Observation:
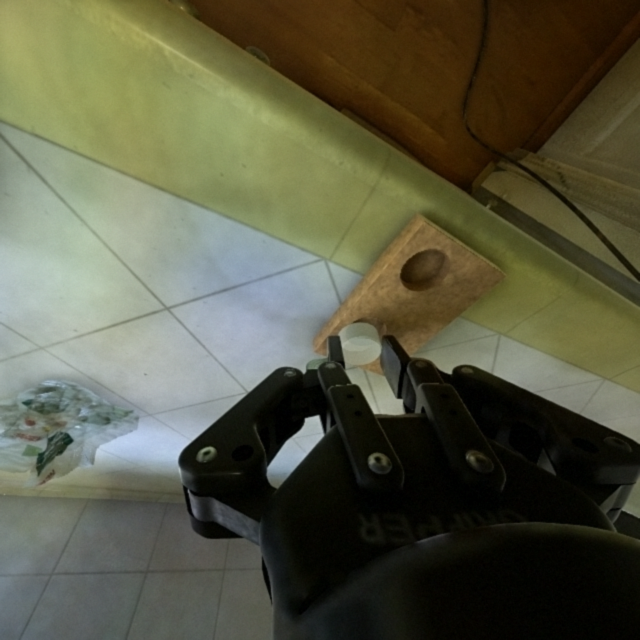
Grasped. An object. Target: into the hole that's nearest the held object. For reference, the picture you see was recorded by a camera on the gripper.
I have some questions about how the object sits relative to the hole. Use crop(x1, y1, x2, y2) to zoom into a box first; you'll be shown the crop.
crop(320, 270, 440, 390)
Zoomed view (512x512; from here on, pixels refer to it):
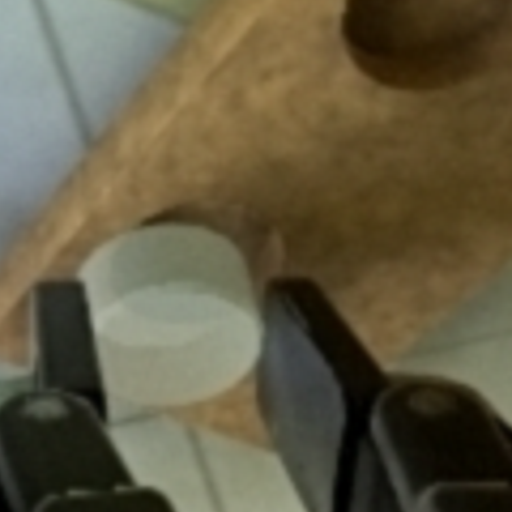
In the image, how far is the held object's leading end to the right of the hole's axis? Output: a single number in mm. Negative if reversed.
-6.1
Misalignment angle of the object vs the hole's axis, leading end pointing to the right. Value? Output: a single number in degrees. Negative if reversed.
0
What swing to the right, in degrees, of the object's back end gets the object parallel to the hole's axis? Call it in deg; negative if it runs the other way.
0
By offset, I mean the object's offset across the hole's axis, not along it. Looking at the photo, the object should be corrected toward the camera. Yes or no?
No
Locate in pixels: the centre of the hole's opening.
(196, 266)
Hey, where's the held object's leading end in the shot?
(161, 288)
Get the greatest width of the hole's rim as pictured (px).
177
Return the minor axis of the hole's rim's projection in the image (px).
119
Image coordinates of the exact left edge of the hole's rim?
(110, 284)
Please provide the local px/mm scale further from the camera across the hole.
4.3
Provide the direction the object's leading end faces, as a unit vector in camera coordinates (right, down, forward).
[-0.03, -0.66, 0.75]
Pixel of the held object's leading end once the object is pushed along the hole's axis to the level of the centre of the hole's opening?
(155, 261)
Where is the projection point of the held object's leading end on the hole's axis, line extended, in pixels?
(202, 293)
